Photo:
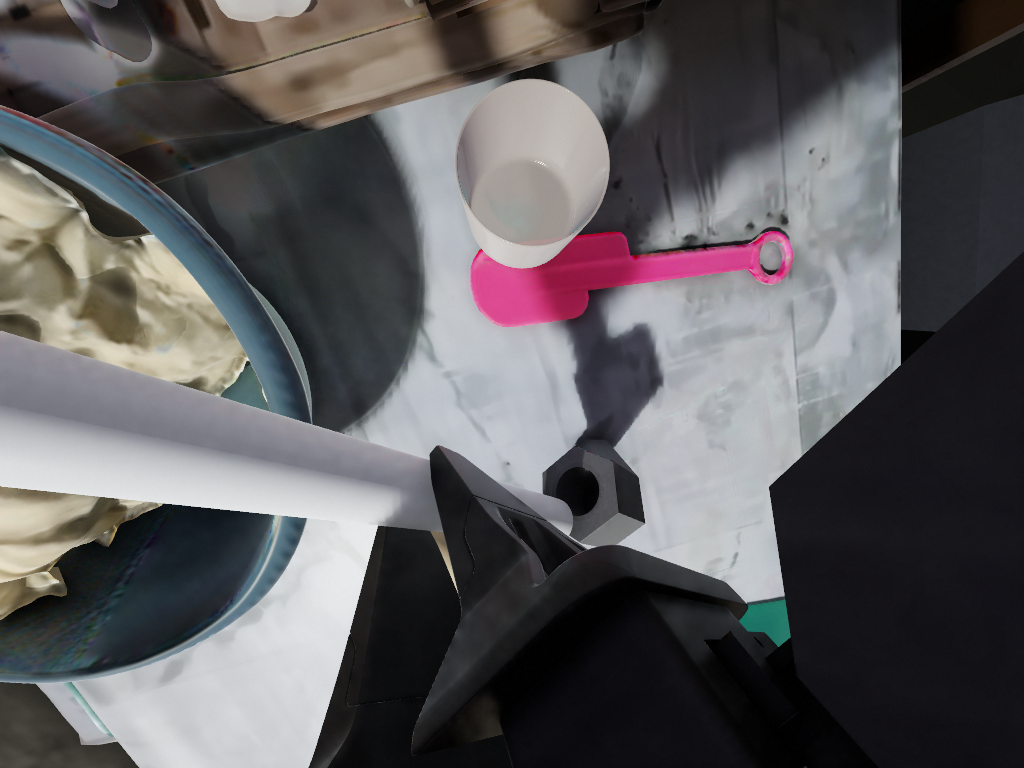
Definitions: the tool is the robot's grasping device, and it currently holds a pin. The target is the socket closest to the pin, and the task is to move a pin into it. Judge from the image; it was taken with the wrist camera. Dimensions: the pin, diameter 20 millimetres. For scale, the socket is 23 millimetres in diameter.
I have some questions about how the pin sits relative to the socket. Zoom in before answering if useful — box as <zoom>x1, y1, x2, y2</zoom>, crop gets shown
<zoom>440, 400, 650, 610</zoom>
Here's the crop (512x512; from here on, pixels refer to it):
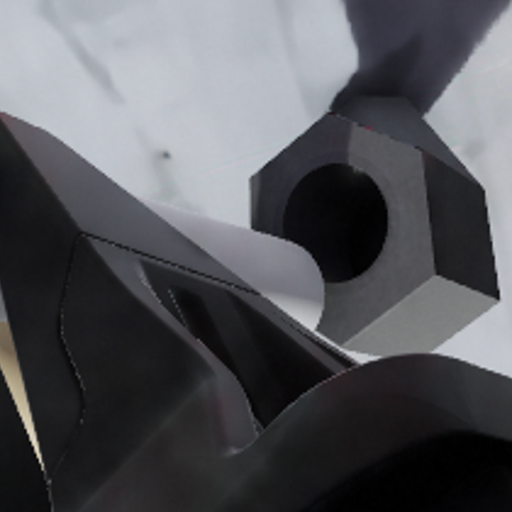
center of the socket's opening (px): [333, 221]
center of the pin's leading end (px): [278, 293]
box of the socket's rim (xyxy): [283, 163, 388, 282]
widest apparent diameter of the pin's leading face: 110 px
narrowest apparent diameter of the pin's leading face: 90 px
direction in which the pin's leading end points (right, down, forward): [0.58, 0.39, 0.72]
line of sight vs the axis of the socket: 29°
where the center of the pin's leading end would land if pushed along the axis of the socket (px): [287, 296]
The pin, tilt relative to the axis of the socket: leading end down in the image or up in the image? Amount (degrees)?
2° up
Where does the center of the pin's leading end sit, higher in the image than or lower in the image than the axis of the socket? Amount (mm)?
16 mm lower
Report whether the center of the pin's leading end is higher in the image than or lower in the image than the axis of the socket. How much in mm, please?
16 mm lower
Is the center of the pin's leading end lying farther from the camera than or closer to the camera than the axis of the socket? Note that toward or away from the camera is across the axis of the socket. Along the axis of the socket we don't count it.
farther
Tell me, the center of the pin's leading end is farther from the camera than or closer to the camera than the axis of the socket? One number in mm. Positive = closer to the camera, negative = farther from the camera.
-6
